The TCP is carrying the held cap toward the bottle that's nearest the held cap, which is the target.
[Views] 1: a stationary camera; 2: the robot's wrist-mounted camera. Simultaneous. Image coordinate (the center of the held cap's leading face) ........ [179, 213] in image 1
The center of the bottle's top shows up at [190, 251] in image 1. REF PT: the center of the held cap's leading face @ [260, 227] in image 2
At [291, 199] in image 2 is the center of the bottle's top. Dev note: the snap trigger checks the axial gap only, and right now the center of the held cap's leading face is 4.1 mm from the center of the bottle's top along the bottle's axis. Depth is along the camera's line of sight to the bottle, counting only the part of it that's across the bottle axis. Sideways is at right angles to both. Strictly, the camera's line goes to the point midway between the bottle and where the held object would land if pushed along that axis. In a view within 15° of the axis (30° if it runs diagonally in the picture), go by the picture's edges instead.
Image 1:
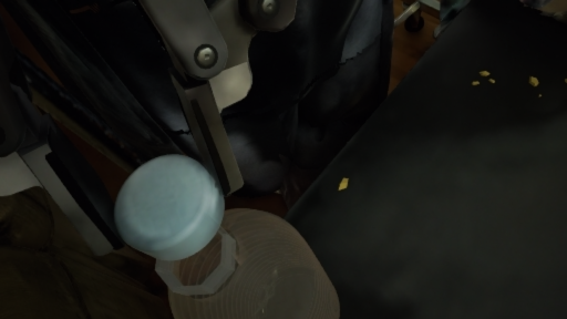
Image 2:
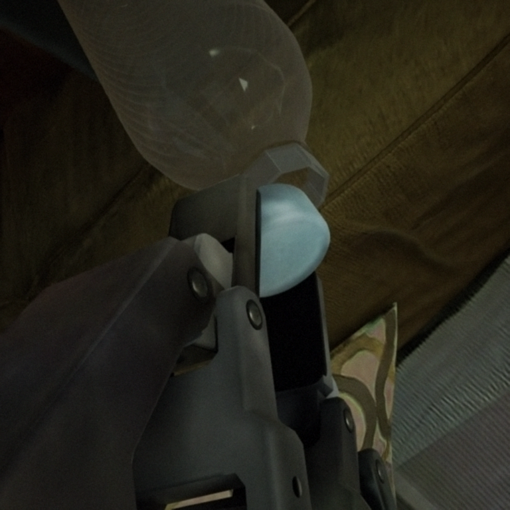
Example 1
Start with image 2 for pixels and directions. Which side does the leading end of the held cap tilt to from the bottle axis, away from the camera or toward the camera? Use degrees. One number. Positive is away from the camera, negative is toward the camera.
1

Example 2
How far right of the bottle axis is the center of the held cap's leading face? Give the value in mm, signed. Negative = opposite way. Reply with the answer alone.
-11.4

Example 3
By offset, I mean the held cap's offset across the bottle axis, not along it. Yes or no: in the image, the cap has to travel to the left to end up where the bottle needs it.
No
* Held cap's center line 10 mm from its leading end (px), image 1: [164, 201]
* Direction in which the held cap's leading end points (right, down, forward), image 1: [0.20, 0.47, 0.86]
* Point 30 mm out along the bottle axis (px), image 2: [347, 276]
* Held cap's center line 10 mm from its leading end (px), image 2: [276, 252]
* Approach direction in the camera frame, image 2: [-0.42, -0.69, 0.60]
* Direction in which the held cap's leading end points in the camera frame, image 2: [-0.41, -0.69, 0.60]
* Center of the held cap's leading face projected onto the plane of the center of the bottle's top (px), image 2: [253, 217]
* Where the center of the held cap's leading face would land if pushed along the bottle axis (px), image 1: [185, 217]
